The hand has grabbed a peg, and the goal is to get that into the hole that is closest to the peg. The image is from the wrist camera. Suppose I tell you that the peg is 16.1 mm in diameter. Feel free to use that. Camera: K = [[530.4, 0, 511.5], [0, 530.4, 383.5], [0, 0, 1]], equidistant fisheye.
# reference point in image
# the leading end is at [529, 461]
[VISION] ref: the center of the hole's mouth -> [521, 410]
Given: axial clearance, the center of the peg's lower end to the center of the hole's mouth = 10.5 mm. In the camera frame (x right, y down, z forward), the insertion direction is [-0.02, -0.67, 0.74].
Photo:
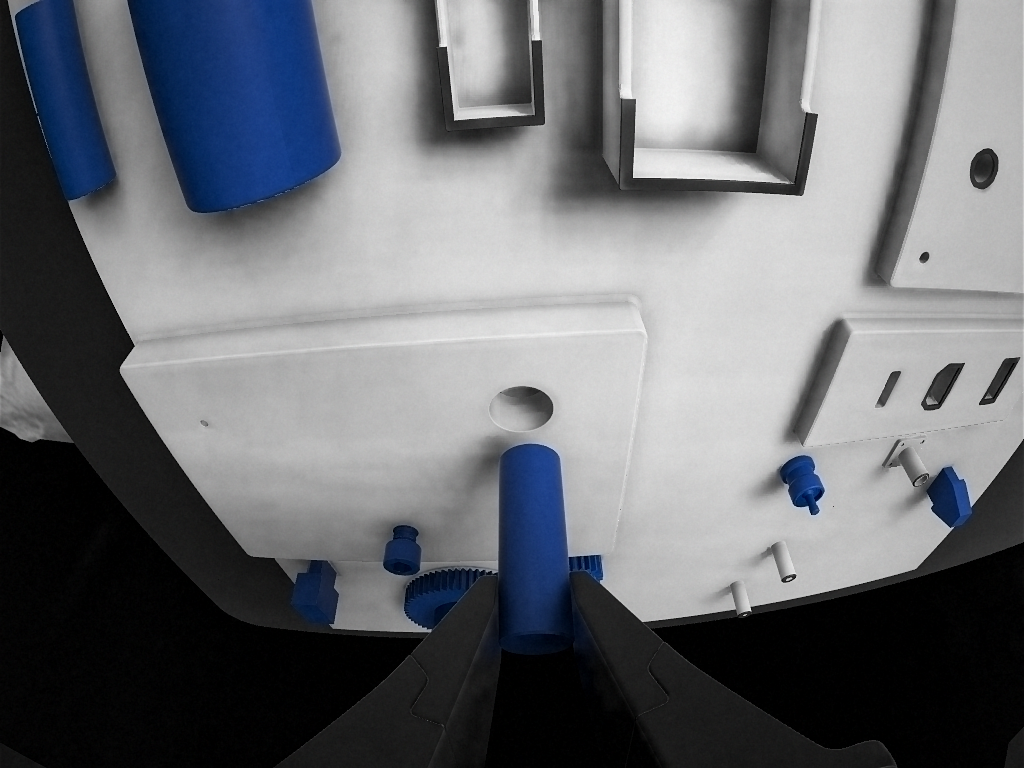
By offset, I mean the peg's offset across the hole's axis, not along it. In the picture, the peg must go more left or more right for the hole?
More left
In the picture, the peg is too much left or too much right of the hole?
Too much right
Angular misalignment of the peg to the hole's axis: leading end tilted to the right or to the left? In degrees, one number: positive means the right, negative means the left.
0
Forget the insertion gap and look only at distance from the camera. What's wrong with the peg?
Too far from the camera.
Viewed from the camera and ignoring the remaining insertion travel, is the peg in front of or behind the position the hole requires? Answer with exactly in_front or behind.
behind
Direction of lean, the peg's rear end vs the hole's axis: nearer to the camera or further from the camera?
Further
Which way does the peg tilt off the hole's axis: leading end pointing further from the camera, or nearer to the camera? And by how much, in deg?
Nearer, 2 deg
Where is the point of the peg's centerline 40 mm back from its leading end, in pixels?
[535, 604]
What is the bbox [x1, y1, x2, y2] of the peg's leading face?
[498, 442, 560, 479]
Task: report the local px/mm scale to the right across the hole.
3.8
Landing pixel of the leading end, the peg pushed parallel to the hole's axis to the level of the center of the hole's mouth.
[528, 432]
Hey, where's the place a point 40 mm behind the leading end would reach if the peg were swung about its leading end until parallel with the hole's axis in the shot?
[536, 601]
